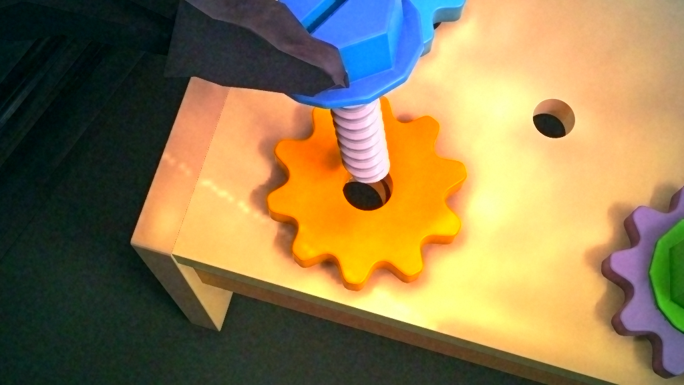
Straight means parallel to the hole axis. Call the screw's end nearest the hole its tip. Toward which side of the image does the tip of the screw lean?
Right
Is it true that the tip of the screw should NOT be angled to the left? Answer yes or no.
no
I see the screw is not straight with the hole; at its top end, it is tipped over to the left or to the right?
It is tipped to the left.
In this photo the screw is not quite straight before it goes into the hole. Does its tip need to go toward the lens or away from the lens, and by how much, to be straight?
Away from the lens, 14.6°
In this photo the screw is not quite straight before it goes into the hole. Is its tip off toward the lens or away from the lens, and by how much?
Toward the lens, 14.6°
